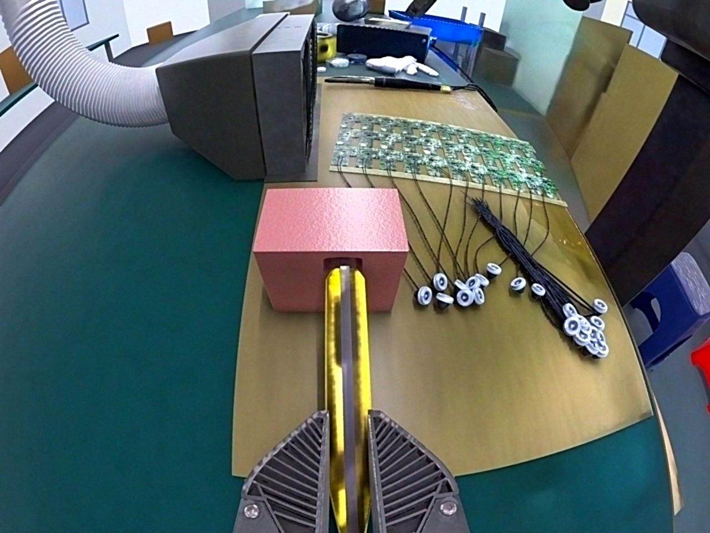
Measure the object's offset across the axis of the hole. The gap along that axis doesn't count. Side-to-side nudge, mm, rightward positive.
-1.0 mm

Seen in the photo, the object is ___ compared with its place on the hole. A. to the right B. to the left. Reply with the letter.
A

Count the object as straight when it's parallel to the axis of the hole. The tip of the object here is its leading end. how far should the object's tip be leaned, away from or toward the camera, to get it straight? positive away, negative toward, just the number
+4°

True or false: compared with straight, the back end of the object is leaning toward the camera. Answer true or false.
false

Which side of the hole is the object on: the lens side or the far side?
the lens side

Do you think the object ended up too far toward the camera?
Yes

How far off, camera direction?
5.0 mm too close to the camera.
